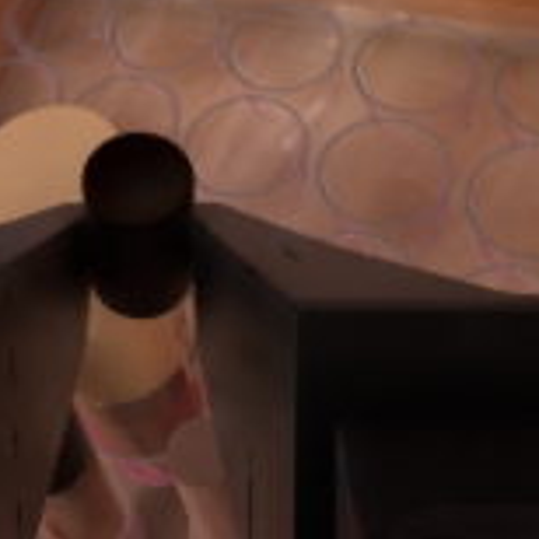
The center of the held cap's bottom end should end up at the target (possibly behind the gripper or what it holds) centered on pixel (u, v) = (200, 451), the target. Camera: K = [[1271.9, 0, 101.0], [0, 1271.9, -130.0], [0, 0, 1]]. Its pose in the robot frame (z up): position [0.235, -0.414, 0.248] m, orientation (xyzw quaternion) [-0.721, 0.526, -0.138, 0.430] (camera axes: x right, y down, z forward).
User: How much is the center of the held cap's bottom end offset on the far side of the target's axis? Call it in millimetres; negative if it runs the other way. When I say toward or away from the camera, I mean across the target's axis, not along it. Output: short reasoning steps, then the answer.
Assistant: Leading end at (141, 273), target at (200, 451)
Gap along the axis ≈ 34.7 mm
Pushed straight on, it lands at (193, 401)
Its miss has a component of 48.6 px away from the camera
Scale that way ≈ 6.1 px/mm
Offset = 48.6 / 6.1 = 8.0 mm
Answer: 8.0
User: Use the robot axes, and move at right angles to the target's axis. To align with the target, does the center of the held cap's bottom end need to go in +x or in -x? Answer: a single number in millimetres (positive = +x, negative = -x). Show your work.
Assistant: Move right ≈ -2.0 mm, along [0.68, -0.73, 0.00]
Move away from the camera ≈ -8.0 mm, along [0.73, 0.68, 0.00]
x: -2.0 × 0.68 + -8.0 × 0.73 = -7.2 mm
Answer: -7.2
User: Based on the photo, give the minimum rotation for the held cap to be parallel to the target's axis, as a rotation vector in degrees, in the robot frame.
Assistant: [-12, -2, 0]
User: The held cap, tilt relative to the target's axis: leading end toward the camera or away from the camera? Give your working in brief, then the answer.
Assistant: If it were straight, the held cap would be seen about 37° from end-on
It's seen about 31° from end-on
Its tail end leans 37 - 31 = 6° toward the camera, so its leading end points away from the camera
Answer: Away
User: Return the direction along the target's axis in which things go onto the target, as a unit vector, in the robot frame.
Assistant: [0.00, 0.00, -1.00]
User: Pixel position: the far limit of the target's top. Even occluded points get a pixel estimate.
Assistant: (187, 419)
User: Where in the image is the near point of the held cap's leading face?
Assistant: (159, 319)
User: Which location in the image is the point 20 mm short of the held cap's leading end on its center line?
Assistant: (137, 190)
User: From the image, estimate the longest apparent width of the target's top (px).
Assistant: 74 px
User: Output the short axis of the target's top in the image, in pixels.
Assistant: 68 px
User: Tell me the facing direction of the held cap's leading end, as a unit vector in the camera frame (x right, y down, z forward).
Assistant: [0.05, 0.75, 0.66]
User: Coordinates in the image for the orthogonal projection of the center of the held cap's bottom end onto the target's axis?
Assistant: (147, 325)
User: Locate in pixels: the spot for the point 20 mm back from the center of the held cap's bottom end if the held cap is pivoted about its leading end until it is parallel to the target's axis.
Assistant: (105, 185)
